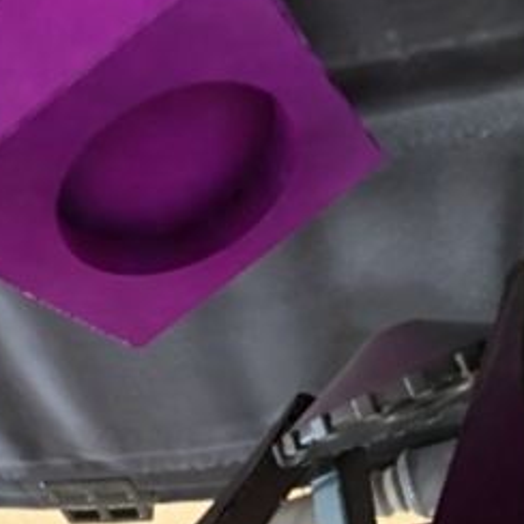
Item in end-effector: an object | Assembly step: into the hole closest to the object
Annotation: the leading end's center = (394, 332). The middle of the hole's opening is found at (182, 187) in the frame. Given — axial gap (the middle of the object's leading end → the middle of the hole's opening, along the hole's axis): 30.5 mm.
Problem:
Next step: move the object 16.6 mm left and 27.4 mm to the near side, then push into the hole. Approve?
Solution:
No. Swing the object's rear end 11° right and 12° to the near side, pivoting on its leading end. Then make that move, and push it straight in.

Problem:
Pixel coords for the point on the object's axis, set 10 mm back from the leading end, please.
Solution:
(417, 383)

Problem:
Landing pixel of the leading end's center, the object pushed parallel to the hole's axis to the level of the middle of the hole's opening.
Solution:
(309, 213)

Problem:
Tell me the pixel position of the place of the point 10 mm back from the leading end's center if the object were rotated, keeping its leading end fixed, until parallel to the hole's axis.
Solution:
(427, 375)
